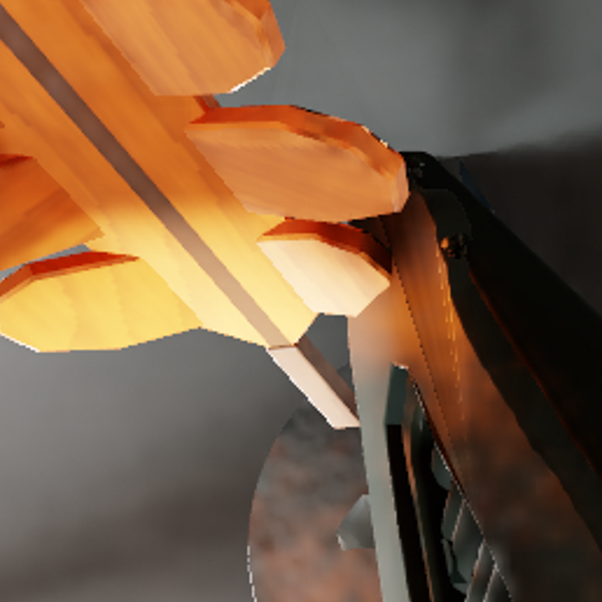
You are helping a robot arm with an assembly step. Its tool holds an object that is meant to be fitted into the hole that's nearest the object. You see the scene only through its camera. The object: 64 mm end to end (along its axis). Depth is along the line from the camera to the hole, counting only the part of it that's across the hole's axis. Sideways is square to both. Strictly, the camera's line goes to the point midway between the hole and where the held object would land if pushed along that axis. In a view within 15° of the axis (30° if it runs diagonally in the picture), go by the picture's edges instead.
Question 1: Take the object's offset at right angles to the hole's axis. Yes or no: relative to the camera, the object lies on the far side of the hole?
Yes
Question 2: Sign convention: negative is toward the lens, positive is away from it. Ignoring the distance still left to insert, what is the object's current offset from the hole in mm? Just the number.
7.0
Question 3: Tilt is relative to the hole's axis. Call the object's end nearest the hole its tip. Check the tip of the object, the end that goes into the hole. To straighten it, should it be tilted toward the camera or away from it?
Toward the camera
